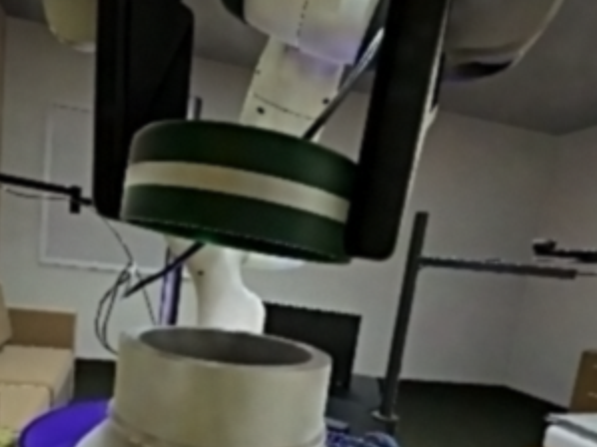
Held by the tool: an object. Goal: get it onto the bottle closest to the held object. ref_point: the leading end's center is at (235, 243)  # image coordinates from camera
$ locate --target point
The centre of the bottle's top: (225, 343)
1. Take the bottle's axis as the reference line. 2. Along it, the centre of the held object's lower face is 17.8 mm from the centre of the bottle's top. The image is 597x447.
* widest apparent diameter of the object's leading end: 235 px
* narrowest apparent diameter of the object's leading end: 15 px
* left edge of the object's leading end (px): (123, 222)
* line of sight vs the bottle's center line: 80°
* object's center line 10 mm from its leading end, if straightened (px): (242, 184)
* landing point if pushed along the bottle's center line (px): (223, 343)
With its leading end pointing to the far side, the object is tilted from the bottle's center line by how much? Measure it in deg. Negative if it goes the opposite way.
-1
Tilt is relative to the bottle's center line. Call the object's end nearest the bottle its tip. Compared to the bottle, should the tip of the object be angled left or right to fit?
Right.
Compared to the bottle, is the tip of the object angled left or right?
Left.
